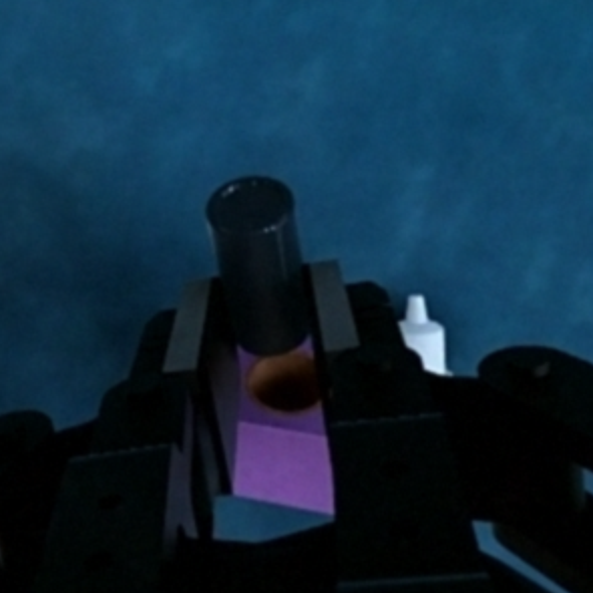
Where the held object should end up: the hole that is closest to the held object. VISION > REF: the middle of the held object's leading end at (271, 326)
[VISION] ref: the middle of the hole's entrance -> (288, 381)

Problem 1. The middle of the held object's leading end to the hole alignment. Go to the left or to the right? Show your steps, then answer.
Leading end at (271, 326), hole at (288, 381)
Gap along the axis ≈ 19.1 mm
Pushed straight in, it lands at (272, 392)
Its miss has a component of 16.4 px to the left
Scale that way ≈ 4.88 px/mm
Offset = 16.4 / 4.88 = 3.4 mm
Final answer: right

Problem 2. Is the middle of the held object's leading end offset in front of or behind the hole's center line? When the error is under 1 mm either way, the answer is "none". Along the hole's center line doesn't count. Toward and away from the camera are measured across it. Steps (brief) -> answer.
Leading end at (271, 326), hole at (288, 381)
Gap along the axis ≈ 19.1 mm
Pushed straight in, it lands at (272, 392)
Its miss has a component of 11.5 px toward the viewer
Scale that way ≈ 3.71 px/mm
Offset = 11.5 / 3.71 = 3.1 mm
Final answer: in front

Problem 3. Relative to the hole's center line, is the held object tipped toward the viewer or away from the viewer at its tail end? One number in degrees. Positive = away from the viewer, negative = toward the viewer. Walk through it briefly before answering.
If it were straight, the held object would be seen about 45° from end-on
It's seen about 41° from end-on
Its tail end leans 45 - 41 = 4° toward the viewer, so its leading end points away from the viewer
Final answer: -4
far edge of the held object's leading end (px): (271, 296)
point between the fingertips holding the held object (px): (269, 334)
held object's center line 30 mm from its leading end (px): (250, 209)
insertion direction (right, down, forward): [0.06, 0.77, 0.64]
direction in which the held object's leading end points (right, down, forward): [0.17, 0.72, 0.67]
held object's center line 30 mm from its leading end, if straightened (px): (270, 200)
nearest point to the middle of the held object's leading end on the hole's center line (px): (289, 315)
